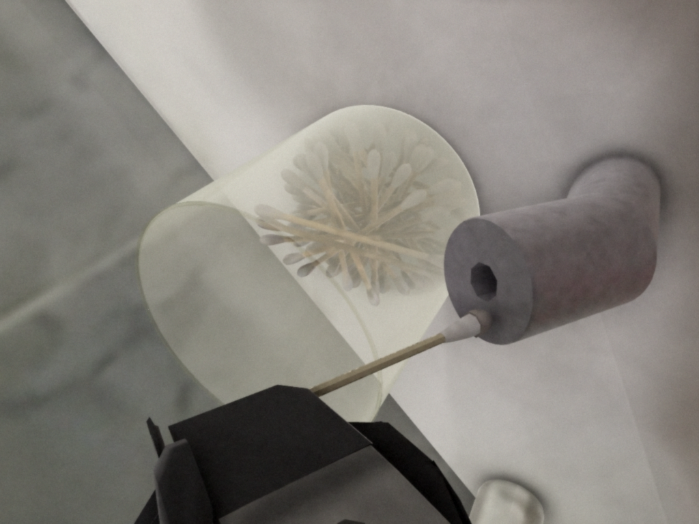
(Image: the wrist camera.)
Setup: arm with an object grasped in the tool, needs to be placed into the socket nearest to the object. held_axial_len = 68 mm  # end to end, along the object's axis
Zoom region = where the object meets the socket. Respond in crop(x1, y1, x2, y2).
crop(330, 230, 540, 440)
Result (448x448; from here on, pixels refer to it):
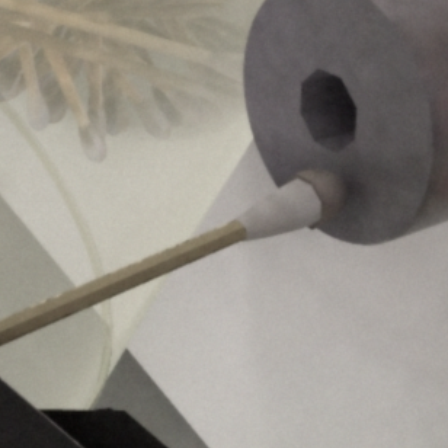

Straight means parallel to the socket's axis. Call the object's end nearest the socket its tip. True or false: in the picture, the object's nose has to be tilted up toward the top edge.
False

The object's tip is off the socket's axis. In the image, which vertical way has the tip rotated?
Up

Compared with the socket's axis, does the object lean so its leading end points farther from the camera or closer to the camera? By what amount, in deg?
1.6° farther

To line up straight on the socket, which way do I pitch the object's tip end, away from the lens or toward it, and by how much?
Toward the lens, 1.6°
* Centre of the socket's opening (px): (327, 110)
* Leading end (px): (338, 187)
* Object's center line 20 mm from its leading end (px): (180, 255)
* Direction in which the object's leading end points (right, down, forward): [0.85, -0.26, 0.45]

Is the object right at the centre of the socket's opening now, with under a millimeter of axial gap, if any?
Yes
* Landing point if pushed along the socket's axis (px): (345, 184)
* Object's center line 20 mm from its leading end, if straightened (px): (171, 239)
